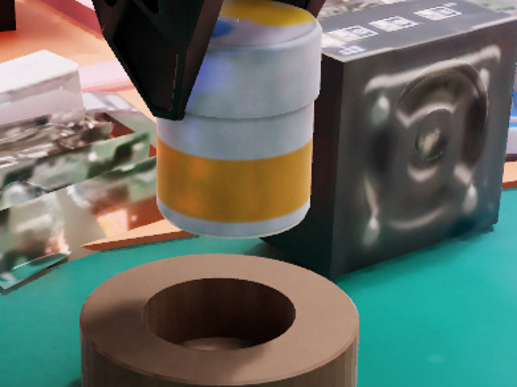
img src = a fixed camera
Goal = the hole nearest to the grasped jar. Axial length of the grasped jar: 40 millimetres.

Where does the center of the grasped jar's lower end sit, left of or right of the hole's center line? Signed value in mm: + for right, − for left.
+2.8
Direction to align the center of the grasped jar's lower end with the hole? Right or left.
Left
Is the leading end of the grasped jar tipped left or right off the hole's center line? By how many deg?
Left, 1°
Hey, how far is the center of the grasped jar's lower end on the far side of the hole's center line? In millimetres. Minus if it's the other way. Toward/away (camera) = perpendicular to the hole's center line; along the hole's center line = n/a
-2.4
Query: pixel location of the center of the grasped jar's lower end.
x=233, y=207
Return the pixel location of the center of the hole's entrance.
x=218, y=312
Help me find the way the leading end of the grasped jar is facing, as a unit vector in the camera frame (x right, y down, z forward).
[0.00, 0.93, 0.37]
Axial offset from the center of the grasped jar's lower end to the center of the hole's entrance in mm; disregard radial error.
25.0 mm
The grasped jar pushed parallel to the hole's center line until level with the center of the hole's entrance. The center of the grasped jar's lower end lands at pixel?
x=232, y=317
